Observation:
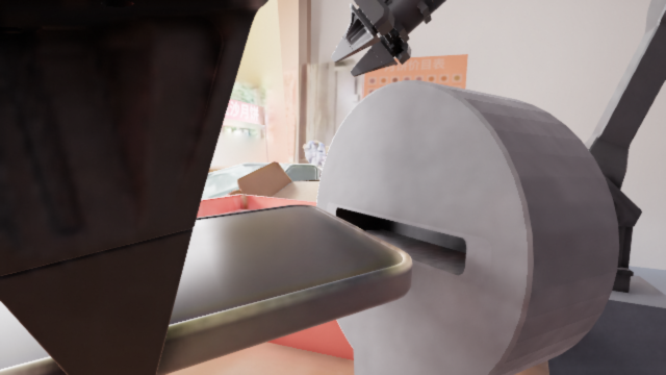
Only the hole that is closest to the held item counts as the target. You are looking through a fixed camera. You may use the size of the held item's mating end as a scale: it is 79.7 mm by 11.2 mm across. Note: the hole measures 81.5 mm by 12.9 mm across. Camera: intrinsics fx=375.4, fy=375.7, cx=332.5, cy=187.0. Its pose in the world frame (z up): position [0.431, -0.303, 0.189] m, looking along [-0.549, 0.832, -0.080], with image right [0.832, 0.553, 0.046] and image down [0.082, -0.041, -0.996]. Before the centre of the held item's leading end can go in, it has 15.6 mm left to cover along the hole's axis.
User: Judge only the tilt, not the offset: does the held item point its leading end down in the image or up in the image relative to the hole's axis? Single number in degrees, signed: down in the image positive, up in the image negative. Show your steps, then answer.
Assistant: Leading end at [356, 237]
50 mm back along its center line: [230, 262]
If it were straight, that would be at [230, 247]
The difference has a component of 14.9 px down in the image
At about 3.09 px/mm, that's 14.9 / 3.09 = 4.8 mm
Its tail end leans asin(4.8 / 50) = 6° that way, so its leading end points up in the image
So: -6
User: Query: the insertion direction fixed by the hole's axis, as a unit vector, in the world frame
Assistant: [0.43, 0.90, 0.00]
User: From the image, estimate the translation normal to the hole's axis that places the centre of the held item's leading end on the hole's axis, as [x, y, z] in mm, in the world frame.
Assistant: [-0.5, 0.3, -0.3]
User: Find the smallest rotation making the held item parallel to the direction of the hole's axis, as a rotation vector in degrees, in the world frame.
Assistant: [-5, 3, 1]
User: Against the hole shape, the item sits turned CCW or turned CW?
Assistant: CW
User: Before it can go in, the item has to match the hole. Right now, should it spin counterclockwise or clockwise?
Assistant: counterclockwise
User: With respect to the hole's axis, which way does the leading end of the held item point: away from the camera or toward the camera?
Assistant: Toward
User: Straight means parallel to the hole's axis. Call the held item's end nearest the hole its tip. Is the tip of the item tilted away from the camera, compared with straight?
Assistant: No
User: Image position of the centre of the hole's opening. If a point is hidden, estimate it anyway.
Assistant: [386, 234]
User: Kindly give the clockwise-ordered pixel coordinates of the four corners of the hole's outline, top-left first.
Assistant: [336, 206], [467, 239], [464, 277], [335, 231]
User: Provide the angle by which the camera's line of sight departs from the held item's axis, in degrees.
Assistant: 58°
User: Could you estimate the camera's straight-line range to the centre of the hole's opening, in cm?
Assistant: 16.0 cm
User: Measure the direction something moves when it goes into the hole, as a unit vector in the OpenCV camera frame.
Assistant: [0.86, 0.00, 0.52]
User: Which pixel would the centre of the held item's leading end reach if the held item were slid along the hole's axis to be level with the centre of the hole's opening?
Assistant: [387, 234]
